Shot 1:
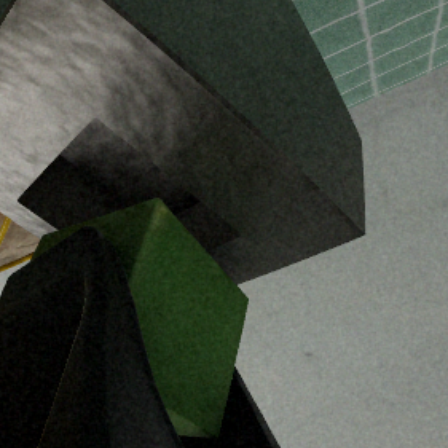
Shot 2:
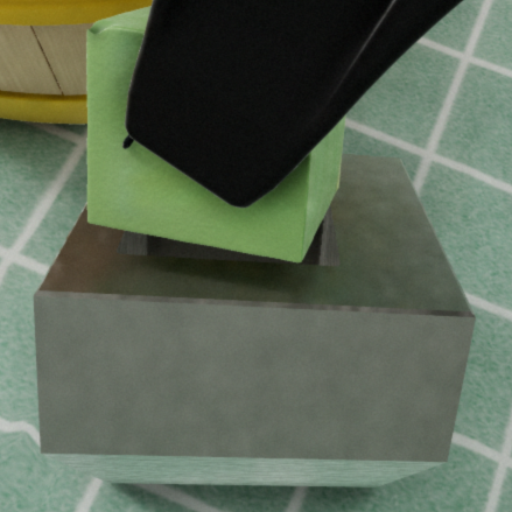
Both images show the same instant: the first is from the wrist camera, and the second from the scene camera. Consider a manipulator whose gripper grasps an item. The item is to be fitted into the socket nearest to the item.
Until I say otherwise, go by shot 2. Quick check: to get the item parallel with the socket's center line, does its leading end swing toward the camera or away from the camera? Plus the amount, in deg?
Away, 1°
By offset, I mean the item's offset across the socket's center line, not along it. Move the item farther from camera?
Yes
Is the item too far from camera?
No
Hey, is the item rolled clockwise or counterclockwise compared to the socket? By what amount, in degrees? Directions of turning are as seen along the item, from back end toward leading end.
Clockwise, 14°
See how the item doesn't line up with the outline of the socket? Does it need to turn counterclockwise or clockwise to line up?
counterclockwise
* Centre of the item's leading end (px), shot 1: [144, 265]
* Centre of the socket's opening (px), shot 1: [119, 216]
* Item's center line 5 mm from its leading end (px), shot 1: [137, 284]
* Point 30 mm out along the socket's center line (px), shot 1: [68, 341]
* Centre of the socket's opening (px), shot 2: [235, 215]
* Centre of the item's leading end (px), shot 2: [225, 207]
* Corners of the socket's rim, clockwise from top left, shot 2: [148, 173], [327, 186], [342, 266], [115, 253]
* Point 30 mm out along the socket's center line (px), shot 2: [245, 58]
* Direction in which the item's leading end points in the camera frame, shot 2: [-0.12, 0.93, 0.35]
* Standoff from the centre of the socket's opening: 6 mm
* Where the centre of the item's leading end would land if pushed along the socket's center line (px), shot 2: [224, 237]
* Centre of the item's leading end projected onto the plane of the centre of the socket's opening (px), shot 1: [151, 244]
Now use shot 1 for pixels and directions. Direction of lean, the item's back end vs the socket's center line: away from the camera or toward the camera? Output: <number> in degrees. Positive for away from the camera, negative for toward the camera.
-1
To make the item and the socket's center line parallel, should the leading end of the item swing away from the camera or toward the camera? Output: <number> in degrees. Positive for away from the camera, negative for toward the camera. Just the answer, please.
-1
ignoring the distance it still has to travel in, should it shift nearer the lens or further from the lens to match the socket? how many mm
nearer the lens, 6 mm
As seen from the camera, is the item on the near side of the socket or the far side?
far
